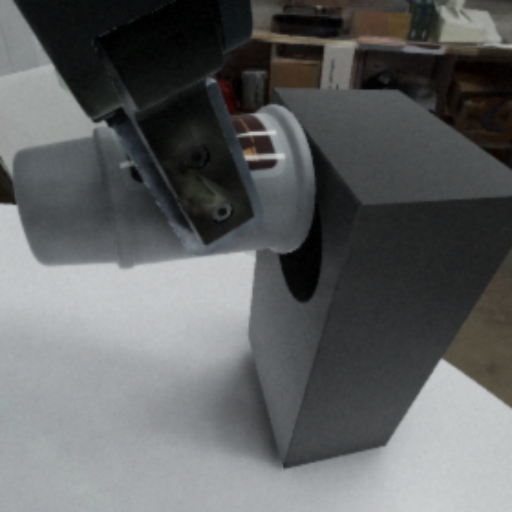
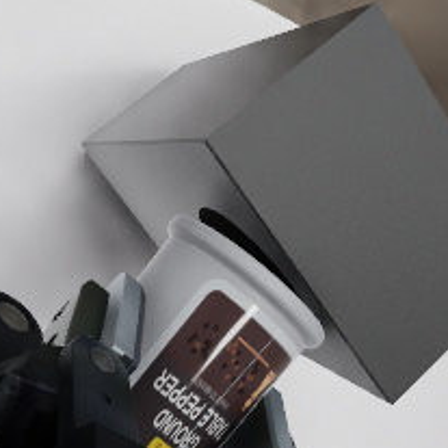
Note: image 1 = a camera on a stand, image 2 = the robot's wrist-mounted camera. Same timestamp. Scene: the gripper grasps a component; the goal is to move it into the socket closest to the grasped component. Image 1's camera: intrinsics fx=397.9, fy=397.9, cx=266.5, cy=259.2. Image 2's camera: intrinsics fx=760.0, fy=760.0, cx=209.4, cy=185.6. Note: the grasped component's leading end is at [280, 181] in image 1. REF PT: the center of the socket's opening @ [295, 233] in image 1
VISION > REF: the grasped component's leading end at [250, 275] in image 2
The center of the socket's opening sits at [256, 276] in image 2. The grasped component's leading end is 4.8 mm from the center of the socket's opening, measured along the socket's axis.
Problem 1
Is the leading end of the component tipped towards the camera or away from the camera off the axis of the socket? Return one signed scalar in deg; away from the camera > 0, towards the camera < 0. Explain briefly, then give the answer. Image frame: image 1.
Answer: If it were straight, the component would be seen about 73° from end-on
It's seen about 65° from end-on
Its rear end leans 73 - 65 = 8° towards the camera, so its leading end points away from the camera
Answer: 8
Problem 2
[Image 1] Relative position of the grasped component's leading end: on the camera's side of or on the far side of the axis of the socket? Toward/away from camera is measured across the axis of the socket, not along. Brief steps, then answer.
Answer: Image 1: leading end at [280, 181], socket at [295, 233]
Image 2: leading end at [250, 275], socket at [256, 276]
Let g be the gap along the axis, d the offset away from image 1's camera, and s the offset downward in image 1
s ≈ -17.0 mm
In image 1 it looks 3.4 mm out along the axis: 0.95 g + 0.32 d + 0.02 s = 3.4
In image 2 it looks -1.2 mm across the axis (down is positive): -0.98 d + 0.21 s = -1.2
Solving: g = 4.8 mm, d = -2.4 mm
Answer: Camera's side
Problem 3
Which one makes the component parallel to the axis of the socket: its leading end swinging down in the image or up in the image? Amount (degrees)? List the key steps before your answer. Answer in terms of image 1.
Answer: Leading end at [280, 181]
50 mm back along its center line: [112, 202]
If it were straight, that would be at [111, 188]
The difference has a component of 15.8 px down in the image
At about 3.7 px/mm, that's 15.8 / 3.7 = 4.3 mm
Its rear end leans asin(4.3 / 50) = 5° that way, so its leading end points up in the image
Answer: 5° down
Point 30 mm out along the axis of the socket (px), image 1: [203, 241]
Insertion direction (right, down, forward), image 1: [0.97, -0.09, 0.25]
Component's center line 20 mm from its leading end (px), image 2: [194, 341]
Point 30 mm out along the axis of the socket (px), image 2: [167, 354]
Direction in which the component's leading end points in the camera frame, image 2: [0.64, -0.74, 0.21]
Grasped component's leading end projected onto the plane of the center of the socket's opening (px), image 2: [265, 262]
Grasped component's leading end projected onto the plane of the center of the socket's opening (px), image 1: [295, 180]
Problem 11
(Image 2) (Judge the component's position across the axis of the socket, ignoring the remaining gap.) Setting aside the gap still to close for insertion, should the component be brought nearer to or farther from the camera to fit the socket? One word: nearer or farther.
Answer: farther
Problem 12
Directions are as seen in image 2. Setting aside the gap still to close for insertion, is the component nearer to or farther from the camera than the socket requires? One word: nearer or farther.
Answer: nearer
